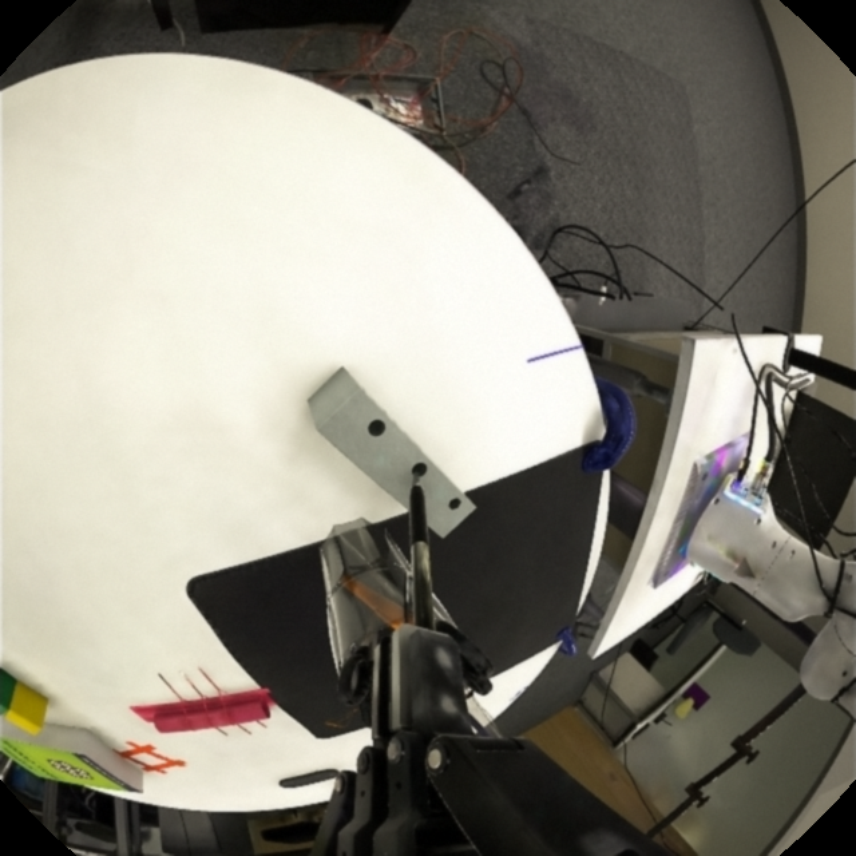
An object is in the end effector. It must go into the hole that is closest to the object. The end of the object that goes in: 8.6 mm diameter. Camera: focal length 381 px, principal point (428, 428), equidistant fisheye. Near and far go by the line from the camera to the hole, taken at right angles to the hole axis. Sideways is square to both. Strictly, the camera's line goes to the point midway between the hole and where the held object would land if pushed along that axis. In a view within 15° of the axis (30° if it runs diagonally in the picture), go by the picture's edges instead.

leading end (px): (416, 472)
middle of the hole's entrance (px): (419, 469)
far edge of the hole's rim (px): (423, 475)
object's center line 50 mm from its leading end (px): (418, 523)
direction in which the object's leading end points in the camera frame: [-0.05, -0.40, 0.91]
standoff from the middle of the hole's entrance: 2.6 mm
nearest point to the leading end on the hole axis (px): (421, 471)
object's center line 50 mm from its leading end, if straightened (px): (451, 518)
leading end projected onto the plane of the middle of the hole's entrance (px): (414, 470)
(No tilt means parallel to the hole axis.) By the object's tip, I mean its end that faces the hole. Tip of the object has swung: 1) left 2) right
2
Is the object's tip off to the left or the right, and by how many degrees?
The right, 16.7°
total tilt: 19.2 degrees
